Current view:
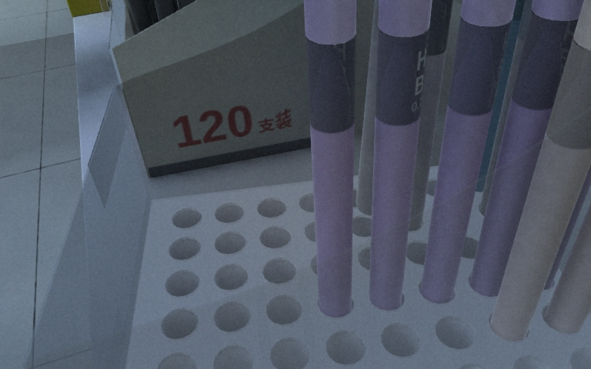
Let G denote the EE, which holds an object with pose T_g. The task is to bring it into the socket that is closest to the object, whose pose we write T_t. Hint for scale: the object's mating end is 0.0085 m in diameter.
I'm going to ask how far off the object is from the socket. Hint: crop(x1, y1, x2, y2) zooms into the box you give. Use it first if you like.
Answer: crop(330, 170, 430, 270)
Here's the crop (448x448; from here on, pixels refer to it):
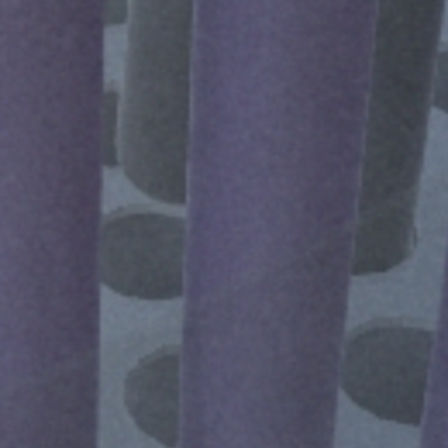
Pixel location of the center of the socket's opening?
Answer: (152, 250)
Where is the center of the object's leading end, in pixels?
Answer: (178, 164)
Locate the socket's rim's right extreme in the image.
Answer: (224, 253)
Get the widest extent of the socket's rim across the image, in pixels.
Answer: 142 px
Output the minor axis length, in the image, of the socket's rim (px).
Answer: 97 px
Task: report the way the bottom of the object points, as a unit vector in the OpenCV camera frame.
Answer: [0.02, 0.67, 0.74]
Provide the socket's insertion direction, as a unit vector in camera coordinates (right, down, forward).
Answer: [0.06, 0.77, 0.63]
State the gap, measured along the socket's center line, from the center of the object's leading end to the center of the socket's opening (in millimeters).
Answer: 7.4 mm
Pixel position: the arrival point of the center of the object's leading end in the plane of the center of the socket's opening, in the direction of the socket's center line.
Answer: (174, 245)
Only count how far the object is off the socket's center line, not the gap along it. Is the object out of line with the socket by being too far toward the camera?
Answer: No
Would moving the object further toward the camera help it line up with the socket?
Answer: Yes
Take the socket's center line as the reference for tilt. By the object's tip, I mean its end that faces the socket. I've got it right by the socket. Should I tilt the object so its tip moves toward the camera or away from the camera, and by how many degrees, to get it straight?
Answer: Tip toward the camera, 8°
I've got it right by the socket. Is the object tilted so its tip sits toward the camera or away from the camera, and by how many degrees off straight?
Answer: Tip away from the camera, 8°
